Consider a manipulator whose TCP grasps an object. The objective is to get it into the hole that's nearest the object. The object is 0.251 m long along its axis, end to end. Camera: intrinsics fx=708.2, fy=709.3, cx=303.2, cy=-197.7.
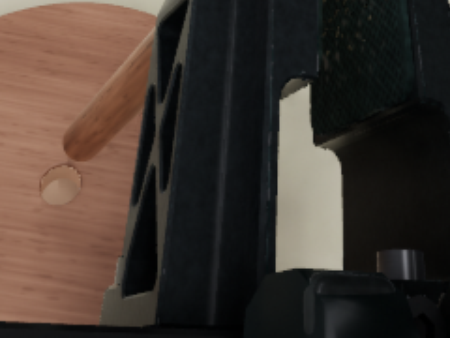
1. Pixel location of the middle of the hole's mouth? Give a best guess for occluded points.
(60, 184)

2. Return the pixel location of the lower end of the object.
(82, 141)

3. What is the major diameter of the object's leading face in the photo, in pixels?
43 px

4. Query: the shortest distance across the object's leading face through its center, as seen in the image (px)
39 px

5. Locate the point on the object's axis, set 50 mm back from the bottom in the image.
(137, 83)

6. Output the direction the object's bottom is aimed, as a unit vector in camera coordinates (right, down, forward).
[-0.48, 0.60, 0.64]

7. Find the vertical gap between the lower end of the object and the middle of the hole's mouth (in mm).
33.1 mm

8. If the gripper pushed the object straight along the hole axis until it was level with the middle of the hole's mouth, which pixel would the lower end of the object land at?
(80, 190)

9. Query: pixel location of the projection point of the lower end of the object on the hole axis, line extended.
(60, 133)

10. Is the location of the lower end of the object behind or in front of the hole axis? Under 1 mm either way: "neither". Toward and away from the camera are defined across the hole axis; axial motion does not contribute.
in front

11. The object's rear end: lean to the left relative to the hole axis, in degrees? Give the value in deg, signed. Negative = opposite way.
-15

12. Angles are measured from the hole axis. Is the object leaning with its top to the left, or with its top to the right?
Top to the right

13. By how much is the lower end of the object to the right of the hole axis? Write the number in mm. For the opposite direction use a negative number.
+6.2

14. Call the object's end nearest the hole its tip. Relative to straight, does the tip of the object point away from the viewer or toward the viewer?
away

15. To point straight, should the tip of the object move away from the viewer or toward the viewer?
toward
